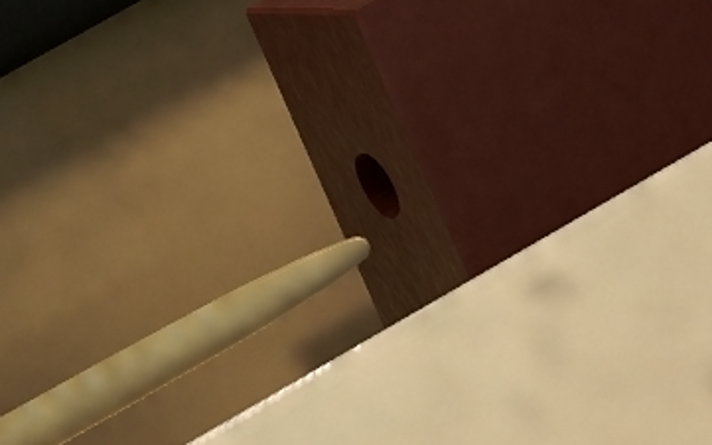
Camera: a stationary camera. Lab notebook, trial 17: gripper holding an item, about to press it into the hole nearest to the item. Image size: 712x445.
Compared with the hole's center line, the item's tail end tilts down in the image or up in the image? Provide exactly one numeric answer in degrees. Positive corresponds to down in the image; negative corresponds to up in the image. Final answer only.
0

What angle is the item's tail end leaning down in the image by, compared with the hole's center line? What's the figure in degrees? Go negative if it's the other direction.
0

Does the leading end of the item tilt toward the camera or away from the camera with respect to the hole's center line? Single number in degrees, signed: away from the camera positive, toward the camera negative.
0

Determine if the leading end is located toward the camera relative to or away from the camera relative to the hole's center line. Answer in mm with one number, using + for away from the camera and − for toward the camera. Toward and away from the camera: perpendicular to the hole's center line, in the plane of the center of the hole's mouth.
0.0

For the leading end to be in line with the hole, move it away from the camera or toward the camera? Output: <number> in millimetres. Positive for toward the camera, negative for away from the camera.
0.0

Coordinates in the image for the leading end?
(366, 243)

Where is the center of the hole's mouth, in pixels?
(377, 185)

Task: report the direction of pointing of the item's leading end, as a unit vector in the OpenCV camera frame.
[0.83, -0.45, 0.34]

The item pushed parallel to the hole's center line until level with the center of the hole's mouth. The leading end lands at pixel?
(399, 224)

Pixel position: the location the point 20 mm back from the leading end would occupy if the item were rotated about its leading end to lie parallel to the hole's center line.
(215, 329)

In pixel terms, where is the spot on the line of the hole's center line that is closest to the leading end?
(344, 204)
